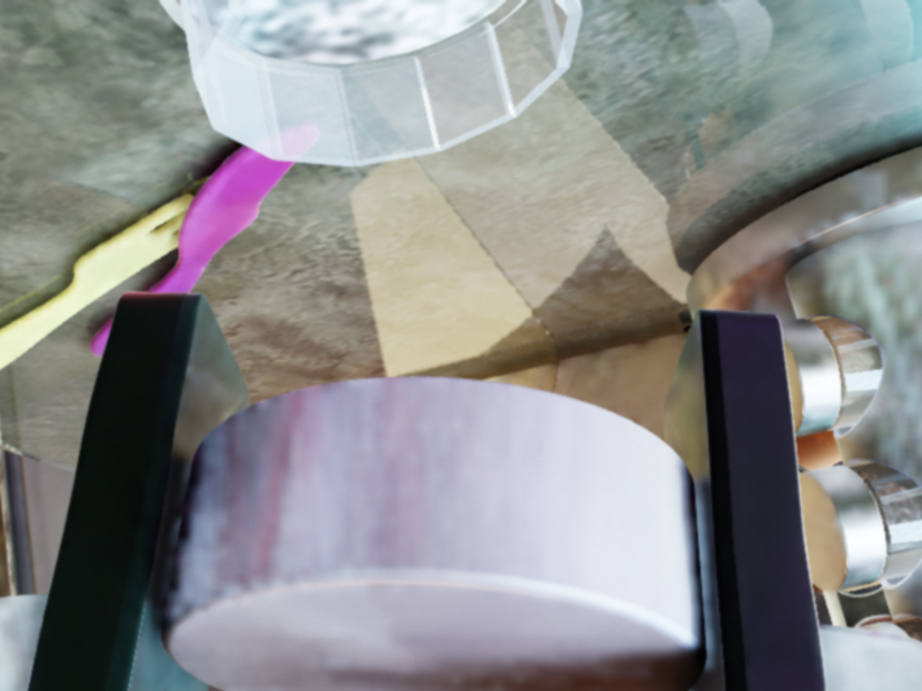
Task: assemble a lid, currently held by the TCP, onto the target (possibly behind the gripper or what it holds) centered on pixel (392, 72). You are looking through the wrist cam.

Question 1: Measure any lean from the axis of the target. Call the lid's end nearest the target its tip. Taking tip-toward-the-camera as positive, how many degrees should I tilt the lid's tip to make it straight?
16 degrees
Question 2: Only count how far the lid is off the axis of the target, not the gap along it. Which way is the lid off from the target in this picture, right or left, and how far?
Left, 3.6 mm
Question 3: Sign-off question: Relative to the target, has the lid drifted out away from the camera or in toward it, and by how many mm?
Out away from the camera, 1.7 mm
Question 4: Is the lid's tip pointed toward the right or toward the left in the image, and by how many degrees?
Toward the right, 14°
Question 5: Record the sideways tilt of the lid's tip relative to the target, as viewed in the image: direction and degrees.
Right, 14°
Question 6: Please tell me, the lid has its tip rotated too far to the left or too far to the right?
Too far to the right.
